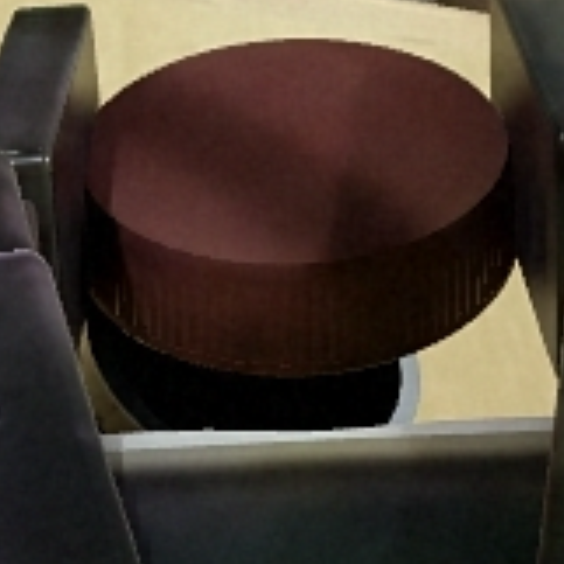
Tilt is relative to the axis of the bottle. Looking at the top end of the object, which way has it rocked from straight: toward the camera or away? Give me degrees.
Away from the camera, 4°

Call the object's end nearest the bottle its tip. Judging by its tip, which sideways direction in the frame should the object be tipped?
Left

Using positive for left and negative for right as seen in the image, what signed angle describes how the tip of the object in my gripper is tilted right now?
-22°

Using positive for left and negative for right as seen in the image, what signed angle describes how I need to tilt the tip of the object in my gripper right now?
22°
